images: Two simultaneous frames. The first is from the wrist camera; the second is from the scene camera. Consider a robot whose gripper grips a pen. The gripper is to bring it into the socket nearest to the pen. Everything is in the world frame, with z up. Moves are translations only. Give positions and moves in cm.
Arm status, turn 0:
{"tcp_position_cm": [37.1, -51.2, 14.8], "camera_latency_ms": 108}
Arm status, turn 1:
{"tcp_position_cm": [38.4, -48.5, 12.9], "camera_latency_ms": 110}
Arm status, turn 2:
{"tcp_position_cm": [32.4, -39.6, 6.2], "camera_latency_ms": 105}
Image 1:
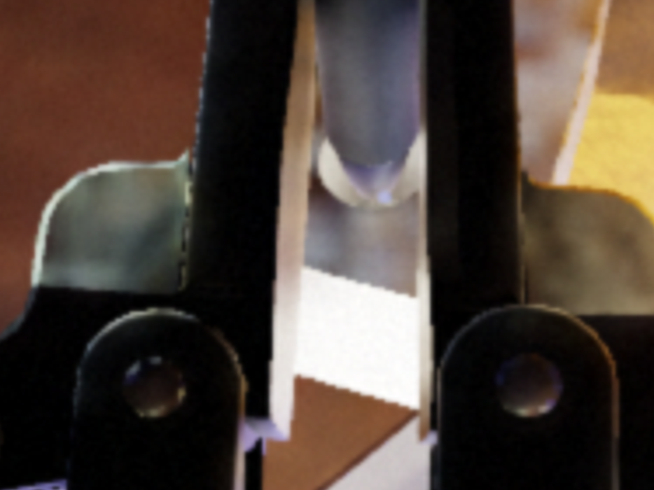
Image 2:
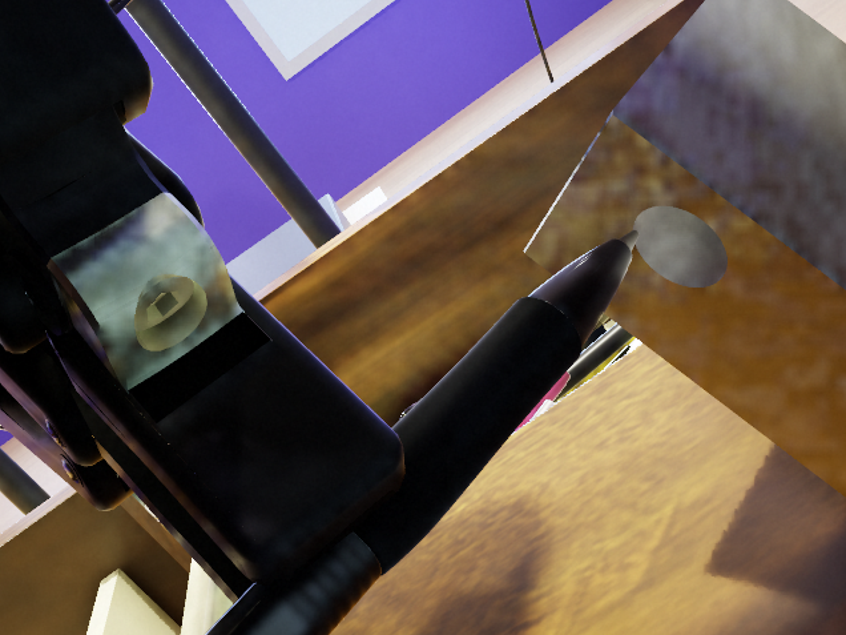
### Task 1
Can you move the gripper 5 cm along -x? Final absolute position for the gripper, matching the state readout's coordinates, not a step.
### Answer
[27.4, -39.6, 6.2]

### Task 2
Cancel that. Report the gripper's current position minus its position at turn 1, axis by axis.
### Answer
[-6.0, 8.9, -6.7]

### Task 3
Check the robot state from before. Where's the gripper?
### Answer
[32.4, -39.6, 6.2]
